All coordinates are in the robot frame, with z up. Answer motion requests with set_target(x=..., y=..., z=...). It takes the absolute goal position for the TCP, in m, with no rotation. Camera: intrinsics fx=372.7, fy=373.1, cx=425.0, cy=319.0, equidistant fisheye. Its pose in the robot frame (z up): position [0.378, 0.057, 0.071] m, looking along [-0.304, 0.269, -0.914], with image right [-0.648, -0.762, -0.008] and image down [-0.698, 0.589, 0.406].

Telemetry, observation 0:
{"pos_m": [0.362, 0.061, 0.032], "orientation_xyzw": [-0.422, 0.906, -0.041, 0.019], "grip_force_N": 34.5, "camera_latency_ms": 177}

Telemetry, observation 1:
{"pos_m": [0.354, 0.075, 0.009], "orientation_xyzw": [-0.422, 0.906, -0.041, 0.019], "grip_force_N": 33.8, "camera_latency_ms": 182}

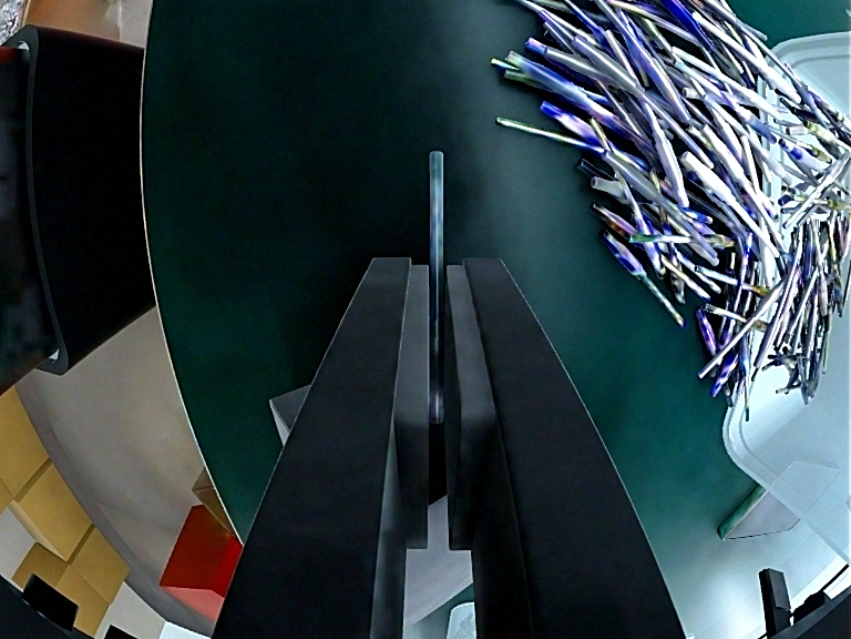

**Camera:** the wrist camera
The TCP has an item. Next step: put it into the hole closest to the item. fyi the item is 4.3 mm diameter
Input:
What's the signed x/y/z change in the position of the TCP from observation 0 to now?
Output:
[-0.008, 0.014, -0.023]

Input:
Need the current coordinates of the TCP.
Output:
[0.354, 0.075, 0.009]
